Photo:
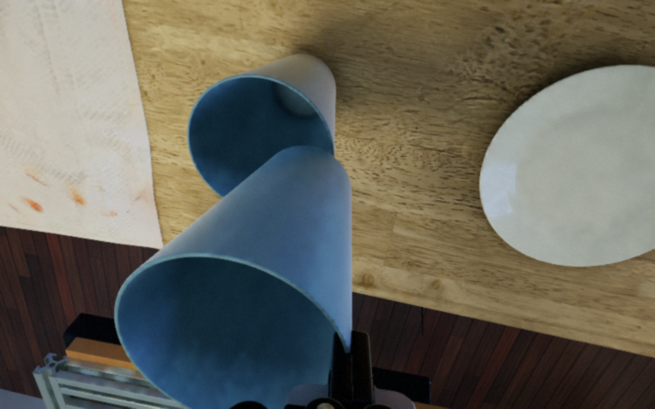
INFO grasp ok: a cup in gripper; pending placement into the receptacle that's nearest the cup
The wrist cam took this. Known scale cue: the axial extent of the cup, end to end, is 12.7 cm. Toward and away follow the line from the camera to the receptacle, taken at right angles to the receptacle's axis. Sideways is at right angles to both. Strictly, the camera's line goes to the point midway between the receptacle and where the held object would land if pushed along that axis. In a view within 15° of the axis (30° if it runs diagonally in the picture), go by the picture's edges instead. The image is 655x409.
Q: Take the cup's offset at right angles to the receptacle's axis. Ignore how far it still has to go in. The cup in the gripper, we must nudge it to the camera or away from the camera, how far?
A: To the camera, 4.2 mm.

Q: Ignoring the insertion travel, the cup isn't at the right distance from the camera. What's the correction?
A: Bring it closer to the camera.

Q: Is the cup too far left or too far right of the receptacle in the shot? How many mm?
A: Right, 34.4 mm
